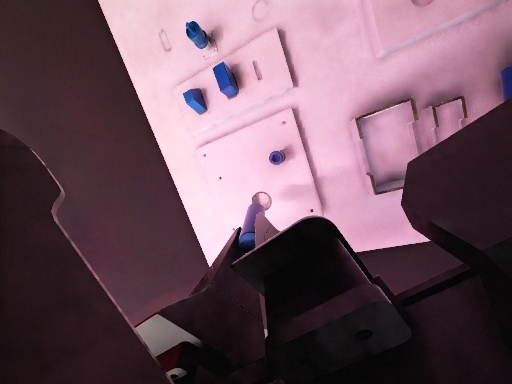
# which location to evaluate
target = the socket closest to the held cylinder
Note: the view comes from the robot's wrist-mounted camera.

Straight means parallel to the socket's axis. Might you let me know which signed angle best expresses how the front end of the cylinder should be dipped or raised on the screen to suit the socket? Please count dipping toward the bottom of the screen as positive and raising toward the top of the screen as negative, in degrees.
+3°
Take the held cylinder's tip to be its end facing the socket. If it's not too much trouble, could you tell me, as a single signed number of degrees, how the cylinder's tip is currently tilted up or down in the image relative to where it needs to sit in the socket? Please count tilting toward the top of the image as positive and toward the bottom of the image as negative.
+3°
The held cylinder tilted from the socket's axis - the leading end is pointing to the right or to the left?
Left
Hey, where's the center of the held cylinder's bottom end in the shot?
[256, 211]
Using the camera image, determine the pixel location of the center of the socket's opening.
[261, 201]
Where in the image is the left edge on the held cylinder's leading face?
[247, 211]
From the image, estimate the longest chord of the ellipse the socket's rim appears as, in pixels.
17
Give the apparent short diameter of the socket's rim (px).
16
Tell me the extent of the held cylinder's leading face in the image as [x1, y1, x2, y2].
[247, 202, 265, 219]
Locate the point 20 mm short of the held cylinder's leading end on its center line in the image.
[254, 221]
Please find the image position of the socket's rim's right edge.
[270, 202]
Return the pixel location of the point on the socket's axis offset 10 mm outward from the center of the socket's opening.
[259, 204]
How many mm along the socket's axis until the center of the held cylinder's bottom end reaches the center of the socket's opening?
Unclear at this size: probably 28 to 48 mm. A closer look would help.
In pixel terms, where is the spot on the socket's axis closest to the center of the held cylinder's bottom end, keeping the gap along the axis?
[252, 213]
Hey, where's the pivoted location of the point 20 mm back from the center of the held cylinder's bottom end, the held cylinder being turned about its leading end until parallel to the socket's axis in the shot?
[249, 220]
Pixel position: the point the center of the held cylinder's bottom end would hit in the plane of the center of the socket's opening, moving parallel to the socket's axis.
[265, 199]
